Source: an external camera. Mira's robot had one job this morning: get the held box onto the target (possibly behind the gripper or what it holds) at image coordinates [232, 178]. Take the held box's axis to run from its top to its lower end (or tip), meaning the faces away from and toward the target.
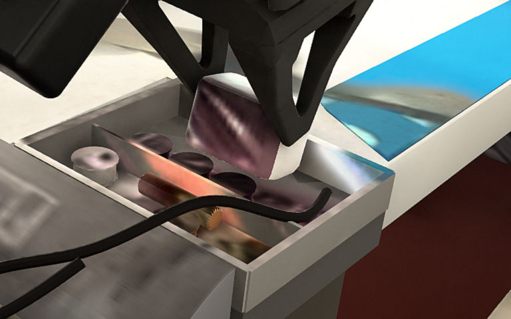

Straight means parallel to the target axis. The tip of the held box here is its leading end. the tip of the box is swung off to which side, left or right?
left
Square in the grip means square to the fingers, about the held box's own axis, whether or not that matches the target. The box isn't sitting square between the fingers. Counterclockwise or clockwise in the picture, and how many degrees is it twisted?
Counterclockwise, 10°
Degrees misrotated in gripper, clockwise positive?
-10°
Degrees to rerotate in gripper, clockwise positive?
+10°
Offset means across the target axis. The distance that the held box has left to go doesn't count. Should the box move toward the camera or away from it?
away
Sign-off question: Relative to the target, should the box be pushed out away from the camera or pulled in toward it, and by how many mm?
Out away from the camera, 7 mm
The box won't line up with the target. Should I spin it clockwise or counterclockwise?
Spin it 7° clockwise.
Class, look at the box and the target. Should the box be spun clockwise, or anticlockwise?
clockwise
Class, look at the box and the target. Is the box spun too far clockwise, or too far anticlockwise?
anticlockwise
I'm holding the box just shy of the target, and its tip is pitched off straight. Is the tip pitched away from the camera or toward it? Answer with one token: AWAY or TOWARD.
TOWARD
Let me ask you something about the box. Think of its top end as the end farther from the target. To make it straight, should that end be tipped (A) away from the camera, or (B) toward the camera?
B
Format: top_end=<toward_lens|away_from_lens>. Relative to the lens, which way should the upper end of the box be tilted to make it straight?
top_end=toward_lens
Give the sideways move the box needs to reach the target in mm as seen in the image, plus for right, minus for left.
-2 mm
